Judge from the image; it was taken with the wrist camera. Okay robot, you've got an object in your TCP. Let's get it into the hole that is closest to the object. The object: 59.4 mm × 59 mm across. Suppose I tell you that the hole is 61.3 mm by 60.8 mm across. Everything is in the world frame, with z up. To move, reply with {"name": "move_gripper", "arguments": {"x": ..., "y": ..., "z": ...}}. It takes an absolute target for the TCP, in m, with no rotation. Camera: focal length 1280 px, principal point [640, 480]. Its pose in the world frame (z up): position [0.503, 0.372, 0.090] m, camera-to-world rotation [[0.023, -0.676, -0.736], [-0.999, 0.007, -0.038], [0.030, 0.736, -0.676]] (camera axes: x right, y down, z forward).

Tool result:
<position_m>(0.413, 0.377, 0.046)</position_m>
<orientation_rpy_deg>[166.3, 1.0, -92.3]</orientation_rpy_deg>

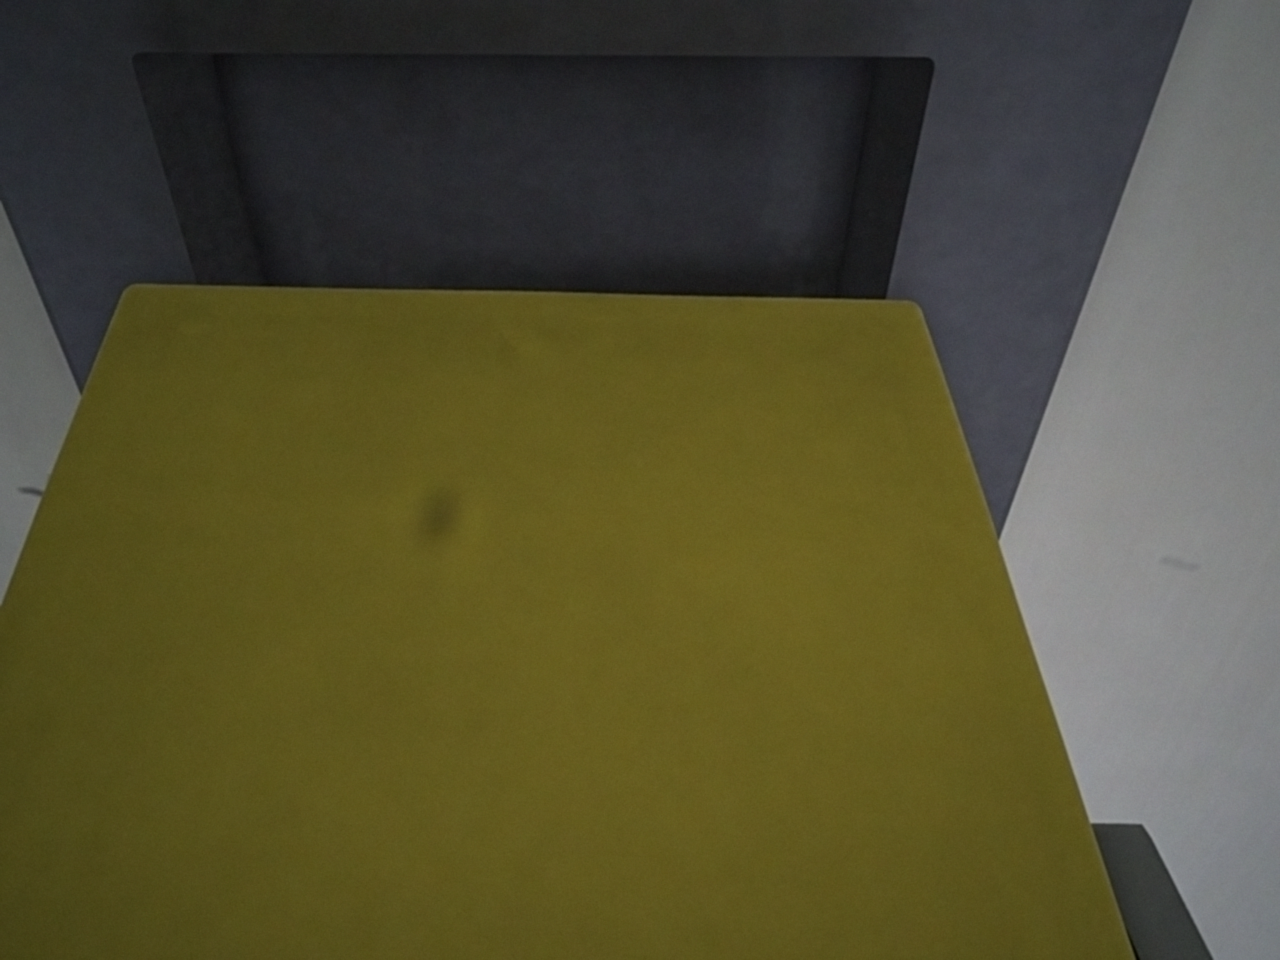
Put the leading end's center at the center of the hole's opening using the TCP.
{"name": "move_gripper", "arguments": {"x": 0.423, "y": 0.375, "z": 0.031}}
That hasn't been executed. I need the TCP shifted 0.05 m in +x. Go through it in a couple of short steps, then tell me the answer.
Now at (0.413, 0.377, 0.046)
Move by (0.050, 0.000, 0.000)
x: 0.413 + 0.050 = 0.463
y: 0.377 + 0.000 = 0.377
z: 0.046 + 0.000 = 0.046
=> {"name": "move_gripper", "arguments": {"x": 0.463, "y": 0.377, "z": 0.046}}
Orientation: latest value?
[166.3, 1.0, -92.3]
